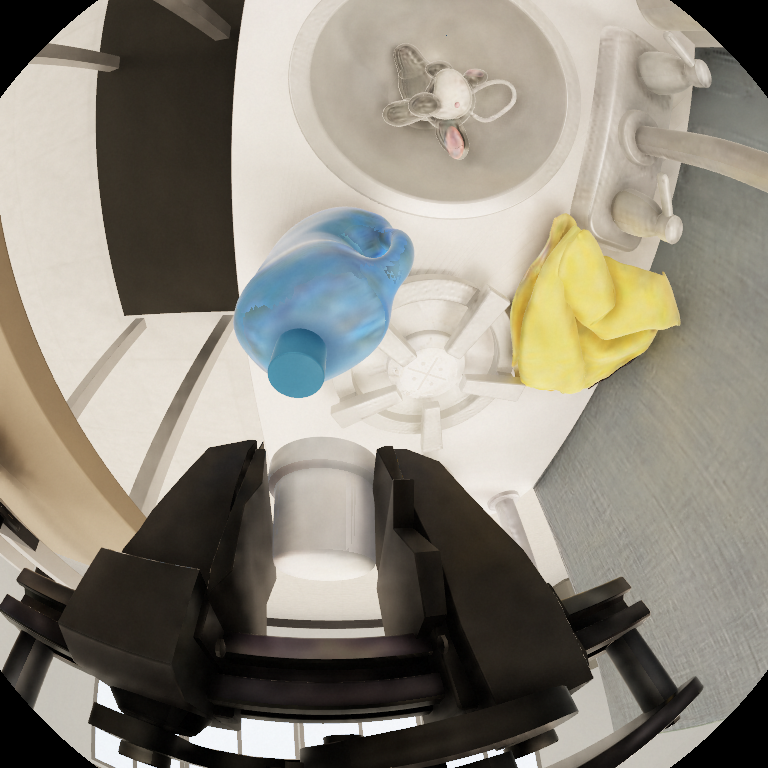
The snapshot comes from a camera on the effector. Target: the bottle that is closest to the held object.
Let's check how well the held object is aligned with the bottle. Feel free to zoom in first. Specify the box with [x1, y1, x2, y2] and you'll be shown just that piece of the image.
[110, 240, 490, 620]
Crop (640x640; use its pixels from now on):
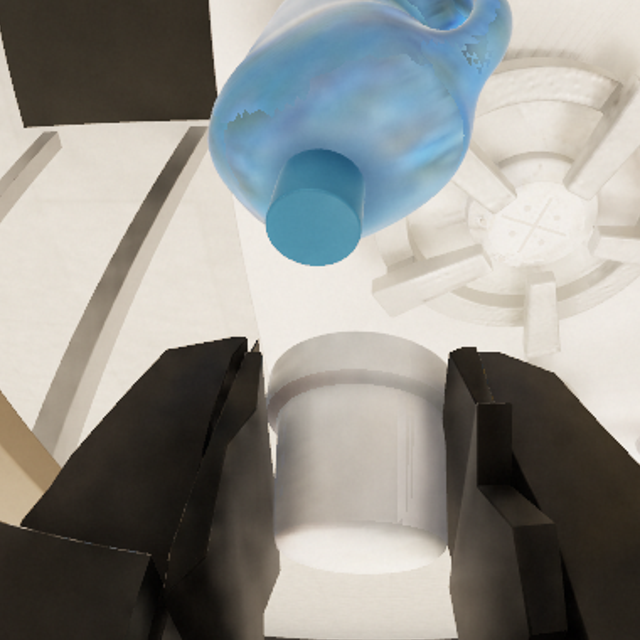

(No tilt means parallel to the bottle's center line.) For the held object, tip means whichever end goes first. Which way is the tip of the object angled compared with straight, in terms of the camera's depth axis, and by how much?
Toward the camera, 2°

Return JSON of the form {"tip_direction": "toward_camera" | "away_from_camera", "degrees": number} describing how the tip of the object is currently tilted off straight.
{"tip_direction": "toward_camera", "degrees": 2}

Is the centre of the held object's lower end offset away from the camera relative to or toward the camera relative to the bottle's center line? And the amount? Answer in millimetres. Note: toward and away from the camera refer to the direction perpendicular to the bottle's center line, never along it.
away, 7 mm

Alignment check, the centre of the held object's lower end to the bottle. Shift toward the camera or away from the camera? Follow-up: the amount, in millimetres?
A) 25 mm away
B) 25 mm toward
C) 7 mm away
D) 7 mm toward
D
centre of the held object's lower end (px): (362, 388)
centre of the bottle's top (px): (312, 231)
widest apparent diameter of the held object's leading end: 187 px
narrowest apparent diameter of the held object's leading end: 105 px
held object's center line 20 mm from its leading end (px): (360, 526)
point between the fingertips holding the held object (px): (361, 412)
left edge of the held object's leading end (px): (269, 378)
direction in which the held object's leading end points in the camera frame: [-0.08, -0.65, 0.75]
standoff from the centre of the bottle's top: 23 mm
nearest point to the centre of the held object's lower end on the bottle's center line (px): (292, 346)
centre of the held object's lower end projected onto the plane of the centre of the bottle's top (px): (367, 272)
